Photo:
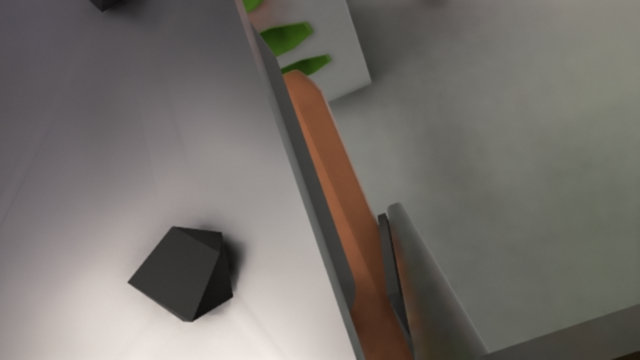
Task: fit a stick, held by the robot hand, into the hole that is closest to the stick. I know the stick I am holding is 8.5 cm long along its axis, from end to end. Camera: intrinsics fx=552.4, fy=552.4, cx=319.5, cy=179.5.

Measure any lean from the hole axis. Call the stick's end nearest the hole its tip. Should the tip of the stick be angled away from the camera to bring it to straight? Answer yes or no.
yes
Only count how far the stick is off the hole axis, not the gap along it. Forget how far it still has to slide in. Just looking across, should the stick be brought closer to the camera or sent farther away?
closer
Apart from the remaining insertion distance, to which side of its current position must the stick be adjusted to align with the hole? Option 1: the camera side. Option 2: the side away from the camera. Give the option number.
1
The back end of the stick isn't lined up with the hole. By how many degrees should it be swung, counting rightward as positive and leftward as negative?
-2°
